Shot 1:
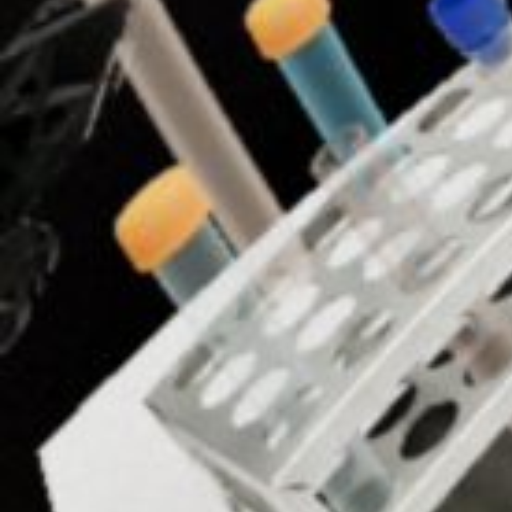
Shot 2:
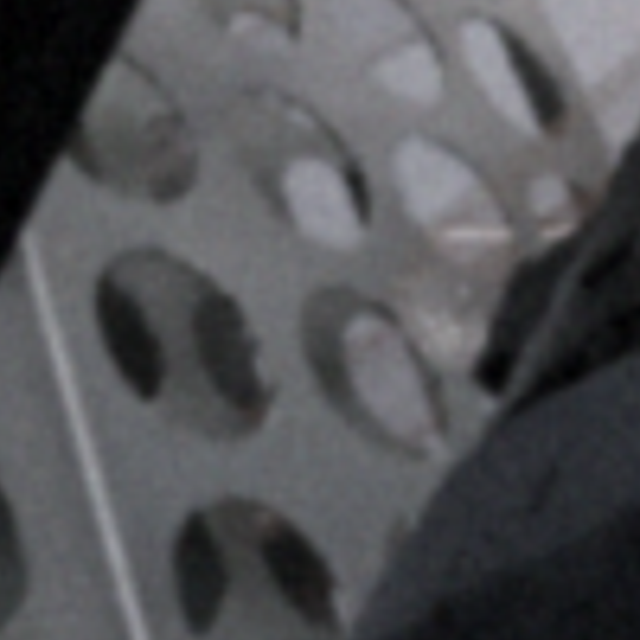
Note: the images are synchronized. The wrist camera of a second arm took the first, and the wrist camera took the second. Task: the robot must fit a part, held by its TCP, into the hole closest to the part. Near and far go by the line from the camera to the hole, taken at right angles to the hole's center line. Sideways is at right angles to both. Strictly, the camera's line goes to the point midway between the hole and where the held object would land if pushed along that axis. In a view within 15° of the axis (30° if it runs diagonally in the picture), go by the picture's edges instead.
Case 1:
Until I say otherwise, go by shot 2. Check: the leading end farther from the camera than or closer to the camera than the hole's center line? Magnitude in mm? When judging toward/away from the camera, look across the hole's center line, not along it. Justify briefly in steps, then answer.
Shot 2: leading end at [419, 335], hole at [377, 373]
Shot 1: leading end at [300, 294], hole at [291, 308]
Let g be the gap along the axis, d the offset away from shot 2's camera, and s the offset downward in shot 2
s ≈ -0.4 mm
In shot 2 it looks 4.9 mm out along the axis: 0.85 g + 0.52 d = 4.9
In shot 1 it looks 0.9 mm out along the axis: 0.94 g - 0.27 d - 0.23 s = 0.9
Solving: g = 2.4 mm, d = 5.5 mm
So: 5.5 mm farther
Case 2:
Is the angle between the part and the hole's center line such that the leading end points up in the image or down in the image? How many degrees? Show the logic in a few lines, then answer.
Leading end at [419, 335]
20 mm back along its center line: [574, 208]
If it were straight, that would be at [577, 214]
The difference has a component of 6.5 px up in the image
At about 10.88 px/mm, that's 6.5 / 10.88 = 0.6 mm
Its back end leans asin(0.6 / 20) = 2° that way, so its leading end points down in the image
So: 2 deg down
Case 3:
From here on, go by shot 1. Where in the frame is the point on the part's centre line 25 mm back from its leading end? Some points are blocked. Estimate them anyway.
[248, 214]
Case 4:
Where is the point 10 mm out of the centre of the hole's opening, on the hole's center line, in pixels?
[269, 278]
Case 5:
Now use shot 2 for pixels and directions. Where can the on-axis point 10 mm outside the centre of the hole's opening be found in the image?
[457, 312]
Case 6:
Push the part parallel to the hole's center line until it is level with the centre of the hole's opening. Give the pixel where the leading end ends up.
[400, 350]
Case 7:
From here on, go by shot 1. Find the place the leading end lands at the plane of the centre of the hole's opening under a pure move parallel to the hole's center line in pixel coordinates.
[305, 301]
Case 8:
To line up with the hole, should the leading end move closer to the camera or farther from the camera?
farther
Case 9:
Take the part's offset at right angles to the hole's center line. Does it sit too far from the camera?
No.
